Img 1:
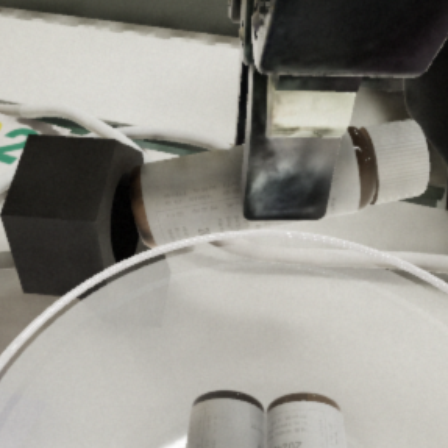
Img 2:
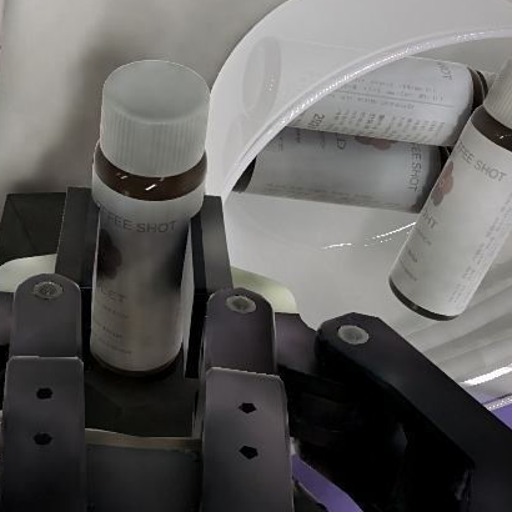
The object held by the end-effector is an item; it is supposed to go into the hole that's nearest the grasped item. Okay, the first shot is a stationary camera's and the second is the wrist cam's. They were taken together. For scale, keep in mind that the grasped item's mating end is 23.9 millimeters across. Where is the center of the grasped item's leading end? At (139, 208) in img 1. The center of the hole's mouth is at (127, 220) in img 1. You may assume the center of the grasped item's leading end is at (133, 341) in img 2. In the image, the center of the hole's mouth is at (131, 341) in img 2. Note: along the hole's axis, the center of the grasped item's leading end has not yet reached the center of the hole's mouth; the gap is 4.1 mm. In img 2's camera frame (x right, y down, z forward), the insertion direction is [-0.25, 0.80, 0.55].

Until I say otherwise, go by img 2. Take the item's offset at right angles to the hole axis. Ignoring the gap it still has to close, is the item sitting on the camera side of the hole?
Yes
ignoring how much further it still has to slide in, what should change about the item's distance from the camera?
make it farther
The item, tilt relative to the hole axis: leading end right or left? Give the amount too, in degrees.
right, 9 degrees
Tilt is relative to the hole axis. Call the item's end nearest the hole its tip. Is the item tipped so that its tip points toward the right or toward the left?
Its tip points toward the right.
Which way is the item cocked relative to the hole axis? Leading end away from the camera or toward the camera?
away
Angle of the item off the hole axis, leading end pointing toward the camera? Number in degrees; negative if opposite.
-12
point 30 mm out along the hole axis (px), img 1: (230, 228)
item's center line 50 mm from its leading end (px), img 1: (315, 175)
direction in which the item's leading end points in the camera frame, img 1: [-0.98, 0.18, 0.05]
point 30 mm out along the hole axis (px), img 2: (164, 252)
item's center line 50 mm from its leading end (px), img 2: (147, 194)
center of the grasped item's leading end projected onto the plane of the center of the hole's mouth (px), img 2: (129, 353)
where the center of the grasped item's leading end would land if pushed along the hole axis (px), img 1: (125, 207)
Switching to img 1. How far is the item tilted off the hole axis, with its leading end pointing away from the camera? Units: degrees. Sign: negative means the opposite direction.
-4
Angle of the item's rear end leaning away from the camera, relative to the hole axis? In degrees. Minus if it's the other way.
+4
